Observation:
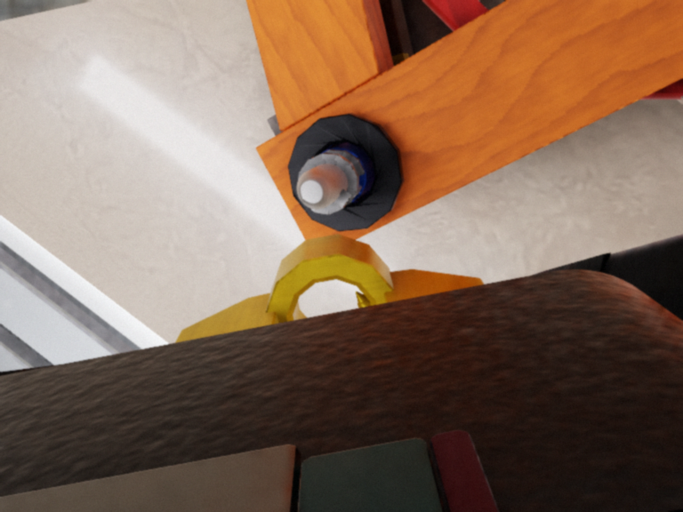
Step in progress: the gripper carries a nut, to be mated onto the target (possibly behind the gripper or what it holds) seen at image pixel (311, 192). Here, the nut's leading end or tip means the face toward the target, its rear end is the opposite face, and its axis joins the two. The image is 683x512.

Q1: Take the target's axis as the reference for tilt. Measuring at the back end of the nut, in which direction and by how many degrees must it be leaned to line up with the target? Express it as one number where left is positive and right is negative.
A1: +16°

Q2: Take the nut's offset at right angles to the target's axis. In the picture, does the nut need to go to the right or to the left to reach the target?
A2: It needs to go to the left.

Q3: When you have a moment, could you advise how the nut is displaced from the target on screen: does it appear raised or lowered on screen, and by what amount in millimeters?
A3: Lowered, 17.1 mm

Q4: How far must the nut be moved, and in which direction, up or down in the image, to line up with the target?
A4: 17.1 mm up
